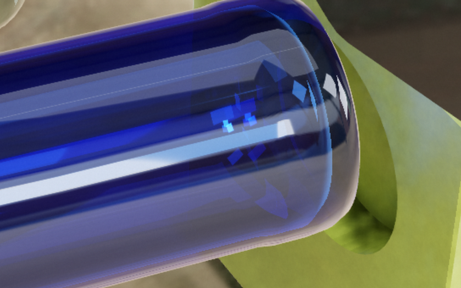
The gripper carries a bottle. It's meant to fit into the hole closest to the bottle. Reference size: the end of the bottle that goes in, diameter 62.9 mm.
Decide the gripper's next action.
Tilt the bottle's tail end 7 degrees toward the bottom of the picture and 6 degrees nearer to the camera, pivoting on its leading end. Move the bottle 8.9 mm toward the bottom of the picture and 13.6 mm further from the camera. Then push it straight in.
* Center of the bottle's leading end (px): (318, 104)
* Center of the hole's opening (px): (326, 138)
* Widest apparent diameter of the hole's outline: 249 px
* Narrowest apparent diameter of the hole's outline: 108 px
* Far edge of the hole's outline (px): (278, 156)
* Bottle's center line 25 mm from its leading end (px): (227, 127)
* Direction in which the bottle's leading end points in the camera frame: [0.91, -0.24, 0.34]
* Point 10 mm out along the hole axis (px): (294, 150)
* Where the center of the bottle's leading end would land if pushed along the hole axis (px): (336, 97)
